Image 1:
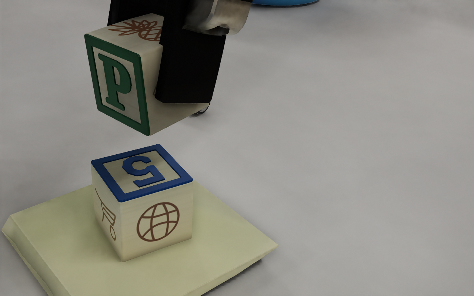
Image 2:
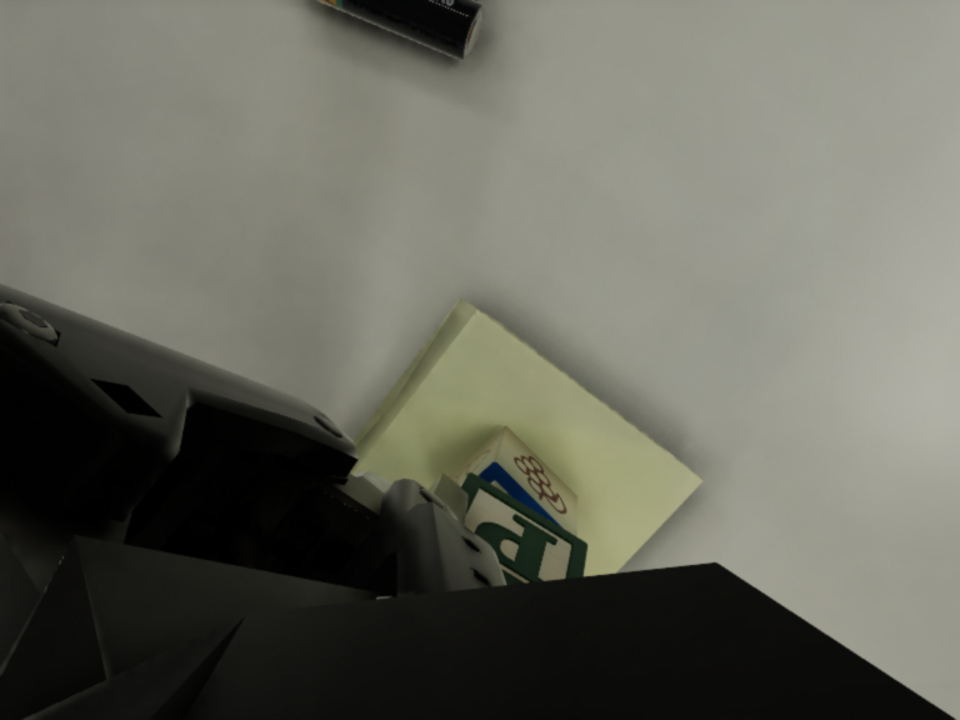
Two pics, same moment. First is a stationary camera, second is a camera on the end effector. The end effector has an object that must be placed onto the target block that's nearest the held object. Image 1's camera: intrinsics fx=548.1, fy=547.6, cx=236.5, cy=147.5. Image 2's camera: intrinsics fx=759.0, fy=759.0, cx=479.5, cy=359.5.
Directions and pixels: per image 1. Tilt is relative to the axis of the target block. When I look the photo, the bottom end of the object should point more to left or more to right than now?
left

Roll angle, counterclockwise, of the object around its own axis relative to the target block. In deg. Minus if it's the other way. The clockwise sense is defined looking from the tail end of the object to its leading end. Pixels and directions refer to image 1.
15

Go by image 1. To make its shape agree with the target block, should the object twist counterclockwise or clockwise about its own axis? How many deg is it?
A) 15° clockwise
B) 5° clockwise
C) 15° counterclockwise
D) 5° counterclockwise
A

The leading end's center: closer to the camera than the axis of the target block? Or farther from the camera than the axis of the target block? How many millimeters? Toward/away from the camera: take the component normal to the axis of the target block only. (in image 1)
6 mm farther

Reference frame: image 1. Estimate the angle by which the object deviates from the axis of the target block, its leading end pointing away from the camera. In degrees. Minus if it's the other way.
1

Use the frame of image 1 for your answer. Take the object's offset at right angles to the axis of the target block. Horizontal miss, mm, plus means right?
5 mm
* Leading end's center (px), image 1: (154, 108)
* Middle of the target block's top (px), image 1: (140, 169)
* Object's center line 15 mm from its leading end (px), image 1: (149, 70)
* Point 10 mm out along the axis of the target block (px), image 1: (140, 147)
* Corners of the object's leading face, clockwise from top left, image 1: (97, 110), (158, 83), (210, 105), (148, 137)
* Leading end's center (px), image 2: (495, 557)
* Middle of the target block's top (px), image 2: (494, 539)
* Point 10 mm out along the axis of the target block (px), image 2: (489, 558)
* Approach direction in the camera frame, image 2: [0.13, -0.23, 0.96]
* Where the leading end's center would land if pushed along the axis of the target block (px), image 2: (505, 512)
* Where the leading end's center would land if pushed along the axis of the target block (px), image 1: (154, 161)

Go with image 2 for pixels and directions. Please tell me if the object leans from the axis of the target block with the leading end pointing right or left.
Right

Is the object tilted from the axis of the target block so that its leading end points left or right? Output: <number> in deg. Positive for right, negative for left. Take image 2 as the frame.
4
